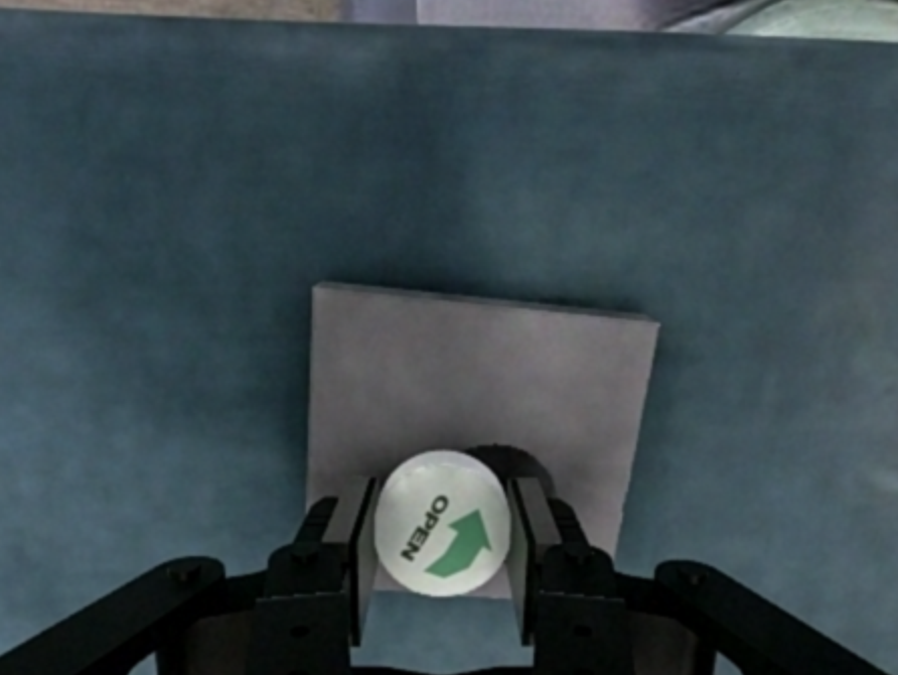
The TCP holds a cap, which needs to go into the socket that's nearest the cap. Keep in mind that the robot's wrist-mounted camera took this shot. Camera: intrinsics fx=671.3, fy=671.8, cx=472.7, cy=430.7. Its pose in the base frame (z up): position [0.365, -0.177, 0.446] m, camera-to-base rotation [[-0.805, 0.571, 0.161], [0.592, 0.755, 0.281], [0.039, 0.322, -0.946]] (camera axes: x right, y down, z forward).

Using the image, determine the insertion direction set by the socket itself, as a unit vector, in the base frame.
[0.00, 0.00, -1.00]

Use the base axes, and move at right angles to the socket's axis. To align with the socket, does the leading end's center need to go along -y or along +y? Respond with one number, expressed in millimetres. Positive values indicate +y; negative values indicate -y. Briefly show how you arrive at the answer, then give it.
Move right ≈ 12.5 mm, along [-0.84, 0.54, 0.00]
Move to the far side ≈ 0.5 mm, along [0.54, 0.84, 0.00]
y: 12.5 × 0.54 + 0.5 × 0.84 = 7.2 mm
So: 7.2

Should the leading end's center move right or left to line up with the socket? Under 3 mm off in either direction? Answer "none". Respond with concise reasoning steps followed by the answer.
Leading end at [442, 514], socket at [492, 505]
Gap along the axis ≈ 3.7 mm
Pushed straight in, it lands at [442, 507]
Its miss has a component of 49.5 px left
Scale that way ≈ 3.97 px/mm
Offset = 49.5 / 3.97 = 12.5 mm
So: Right

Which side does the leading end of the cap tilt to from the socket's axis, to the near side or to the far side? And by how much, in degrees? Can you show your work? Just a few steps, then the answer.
Leading end at [442, 514]
10 mm back along its center line: [442, 527]
If it were straight, that would be at [442, 533]
The difference has a component of 5.7 px to the near side
At about 3.88 px/mm, that's 5.7 / 3.88 = 1.5 mm
Its tail end leans asin(1.5 / 10) = 9° that way, so its leading end points to the far side
So: Far side, 9°

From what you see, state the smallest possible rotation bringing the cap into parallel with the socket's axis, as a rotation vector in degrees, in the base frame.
[-7, 5, 0]
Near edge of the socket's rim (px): [488, 444]
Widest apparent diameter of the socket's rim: 131 px
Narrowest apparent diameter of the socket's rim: 119 px
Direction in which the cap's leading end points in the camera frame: [-0.04, -0.18, 0.98]
